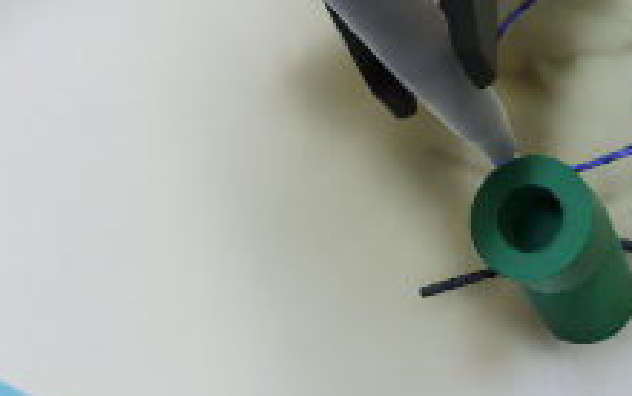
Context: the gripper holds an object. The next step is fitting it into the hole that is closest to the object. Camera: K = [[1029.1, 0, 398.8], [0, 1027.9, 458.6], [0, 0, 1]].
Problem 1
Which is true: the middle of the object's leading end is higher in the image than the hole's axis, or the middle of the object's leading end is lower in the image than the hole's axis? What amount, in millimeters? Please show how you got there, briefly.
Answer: Leading end at (503, 148), hole at (529, 218)
Gap along the axis ≈ 6.0 mm
Pushed straight in, it lands at (510, 154)
Its miss has a component of 64.8 px up in the image
Scale that way ≈ 4.84 px/mm
Offset = 64.8 / 4.84 = 13.4 mm
=> higher, 13.4 mm
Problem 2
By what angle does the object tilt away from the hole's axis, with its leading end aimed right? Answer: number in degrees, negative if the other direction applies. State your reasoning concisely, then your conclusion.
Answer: Leading end at (503, 148)
50 mm back along its center line: (436, 66)
If it were straight, that would be at (427, 81)
The difference has a component of 8.5 px right
At about 6.02 px/mm, that's 8.5 / 6.02 = 1.4 mm
Its back end leans asin(1.4 / 50) = 2° that way, so its leading end points left
=> -2
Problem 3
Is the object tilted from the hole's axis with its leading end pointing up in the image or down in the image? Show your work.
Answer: Leading end at (503, 148)
50 mm back along its center line: (436, 66)
If it were straight, that would be at (427, 81)
The difference has a component of 14.5 px up in the image
At about 6.44 px/mm, that's 14.5 / 6.44 = 2.3 mm
Its back end leans asin(2.3 / 50) = 3° that way, so its leading end points down in the image
=> down
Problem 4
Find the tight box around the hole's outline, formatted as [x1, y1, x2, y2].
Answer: [497, 184, 562, 252]
